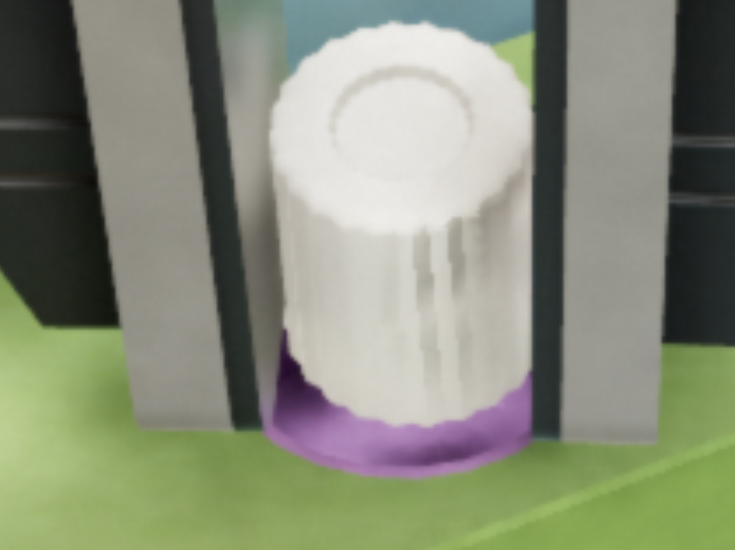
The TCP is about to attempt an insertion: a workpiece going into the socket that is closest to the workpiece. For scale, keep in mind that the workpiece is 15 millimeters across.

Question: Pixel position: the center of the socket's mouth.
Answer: (405, 335)
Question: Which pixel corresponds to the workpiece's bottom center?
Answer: (418, 318)
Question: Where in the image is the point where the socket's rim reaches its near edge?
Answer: (408, 467)
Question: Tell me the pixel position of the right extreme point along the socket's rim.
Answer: (584, 332)
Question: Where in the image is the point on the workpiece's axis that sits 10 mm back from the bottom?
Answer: (409, 212)
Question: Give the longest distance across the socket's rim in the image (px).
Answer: 358
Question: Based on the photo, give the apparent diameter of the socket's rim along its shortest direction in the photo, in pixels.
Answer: 256
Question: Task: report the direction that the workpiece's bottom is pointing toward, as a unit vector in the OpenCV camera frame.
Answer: [0.01, 0.52, 0.86]
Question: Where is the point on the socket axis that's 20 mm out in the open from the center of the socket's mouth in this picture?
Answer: (399, 69)
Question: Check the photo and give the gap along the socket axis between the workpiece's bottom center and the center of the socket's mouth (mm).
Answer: 1.8
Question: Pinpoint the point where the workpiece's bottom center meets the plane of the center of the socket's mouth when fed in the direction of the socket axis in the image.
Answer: (419, 340)
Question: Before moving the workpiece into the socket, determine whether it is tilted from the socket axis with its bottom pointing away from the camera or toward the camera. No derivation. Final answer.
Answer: away
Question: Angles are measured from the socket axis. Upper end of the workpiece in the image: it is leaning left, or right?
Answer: left
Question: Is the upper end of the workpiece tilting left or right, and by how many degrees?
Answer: Left, 2.3 degrees
